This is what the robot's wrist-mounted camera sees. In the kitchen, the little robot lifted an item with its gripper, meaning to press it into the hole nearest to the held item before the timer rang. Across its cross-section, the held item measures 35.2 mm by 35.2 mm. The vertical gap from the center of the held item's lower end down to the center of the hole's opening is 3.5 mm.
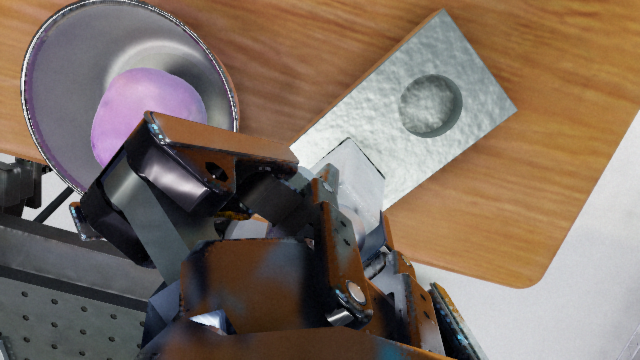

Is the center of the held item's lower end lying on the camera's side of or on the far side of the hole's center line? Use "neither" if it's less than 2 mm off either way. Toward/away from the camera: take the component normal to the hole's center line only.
neither
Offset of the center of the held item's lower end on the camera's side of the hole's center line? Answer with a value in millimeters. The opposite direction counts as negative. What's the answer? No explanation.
1
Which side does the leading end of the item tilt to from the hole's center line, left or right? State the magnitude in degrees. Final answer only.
Right, 4°
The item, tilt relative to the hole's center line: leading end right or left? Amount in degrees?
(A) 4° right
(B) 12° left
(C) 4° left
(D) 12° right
A
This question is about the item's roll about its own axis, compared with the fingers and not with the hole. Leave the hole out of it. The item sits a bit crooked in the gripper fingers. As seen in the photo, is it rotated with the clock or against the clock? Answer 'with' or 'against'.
with
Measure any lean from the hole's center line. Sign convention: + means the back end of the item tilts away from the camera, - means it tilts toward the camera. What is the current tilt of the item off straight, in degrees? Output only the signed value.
+2
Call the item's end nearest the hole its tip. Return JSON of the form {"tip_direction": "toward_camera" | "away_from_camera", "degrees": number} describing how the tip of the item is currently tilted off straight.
{"tip_direction": "toward_camera", "degrees": 2}
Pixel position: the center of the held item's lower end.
(345, 176)
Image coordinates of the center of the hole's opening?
(345, 176)
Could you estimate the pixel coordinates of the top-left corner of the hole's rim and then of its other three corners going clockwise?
(304, 173), (348, 135), (387, 179), (342, 213)
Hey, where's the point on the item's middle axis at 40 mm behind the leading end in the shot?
(340, 205)
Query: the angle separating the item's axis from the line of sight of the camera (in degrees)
22°
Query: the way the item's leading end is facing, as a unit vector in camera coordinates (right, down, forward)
[0.13, -0.37, 0.92]
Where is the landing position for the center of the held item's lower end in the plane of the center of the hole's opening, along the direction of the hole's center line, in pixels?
(345, 175)
